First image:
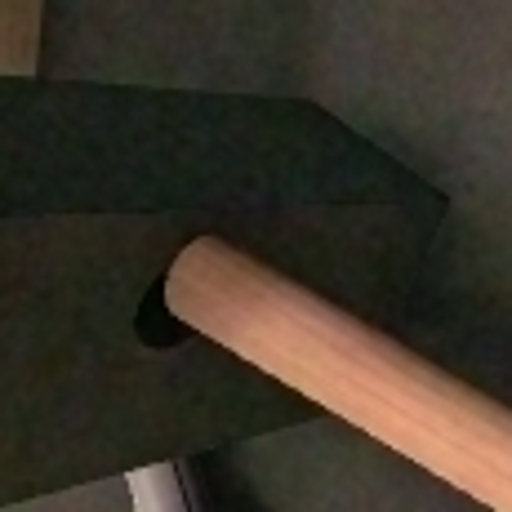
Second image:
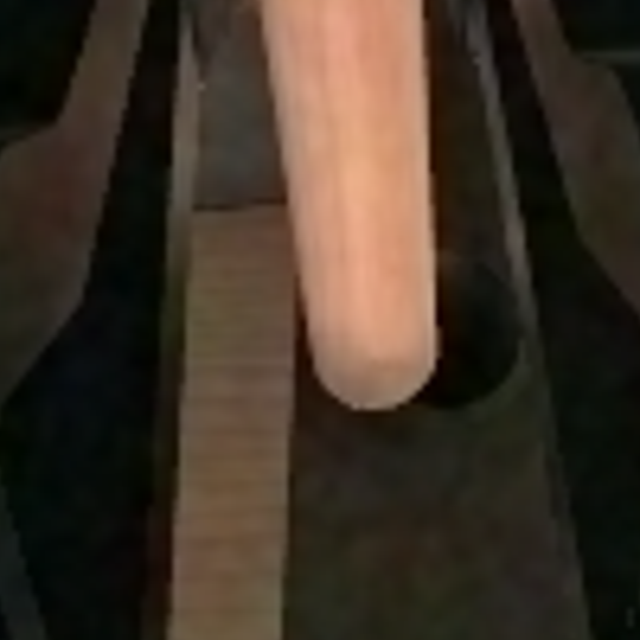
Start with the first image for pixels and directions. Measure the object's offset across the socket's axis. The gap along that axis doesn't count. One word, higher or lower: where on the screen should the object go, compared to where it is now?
lower

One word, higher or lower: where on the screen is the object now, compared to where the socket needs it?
higher

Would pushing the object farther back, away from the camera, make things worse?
No

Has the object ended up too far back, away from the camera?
No

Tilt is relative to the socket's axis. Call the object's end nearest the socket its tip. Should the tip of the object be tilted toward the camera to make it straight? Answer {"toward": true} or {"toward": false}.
{"toward": false}

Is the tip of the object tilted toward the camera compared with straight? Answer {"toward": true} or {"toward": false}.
{"toward": true}

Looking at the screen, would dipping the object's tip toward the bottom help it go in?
No

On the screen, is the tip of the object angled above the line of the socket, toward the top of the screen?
No

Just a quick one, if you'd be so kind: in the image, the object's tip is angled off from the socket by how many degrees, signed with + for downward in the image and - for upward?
+7°
